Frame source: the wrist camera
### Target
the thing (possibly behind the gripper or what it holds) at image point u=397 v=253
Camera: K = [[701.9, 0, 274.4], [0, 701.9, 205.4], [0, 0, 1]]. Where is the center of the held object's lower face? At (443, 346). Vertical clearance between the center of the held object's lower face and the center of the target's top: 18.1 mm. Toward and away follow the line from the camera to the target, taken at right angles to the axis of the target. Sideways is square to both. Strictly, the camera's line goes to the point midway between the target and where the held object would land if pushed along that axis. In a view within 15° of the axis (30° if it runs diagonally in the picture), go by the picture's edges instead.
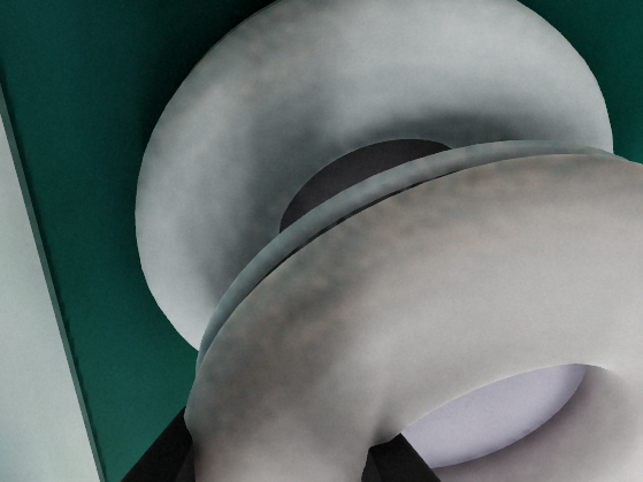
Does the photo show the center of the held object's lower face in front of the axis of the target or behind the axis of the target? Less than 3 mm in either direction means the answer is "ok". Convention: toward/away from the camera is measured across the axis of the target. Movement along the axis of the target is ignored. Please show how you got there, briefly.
Leading end at (443, 346), target at (397, 253)
Gap along the axis ≈ 18.1 mm
Pushed straight on, it lands at (408, 276)
Its miss has a component of 26.5 px away from the viewer
Scale that way ≈ 3.48 px/mm
Offset = 26.5 / 3.48 = 7.6 mm
Answer: behind
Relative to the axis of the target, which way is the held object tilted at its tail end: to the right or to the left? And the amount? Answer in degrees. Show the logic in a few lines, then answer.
Leading end at (443, 346)
20 mm back along its center line: (491, 445)
If it were straight, that would be at (492, 444)
The difference has a component of 1.5 px to the left
At about 6.47 px/mm, that's 1.5 / 6.47 = 0.2 mm
Its tail end leans asin(0.2 / 20) = 1° that way, so its leading end points to the right
Answer: left, 1 degree
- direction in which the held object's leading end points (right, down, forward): [-0.19, -0.62, 0.77]
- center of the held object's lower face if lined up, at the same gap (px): (432, 322)
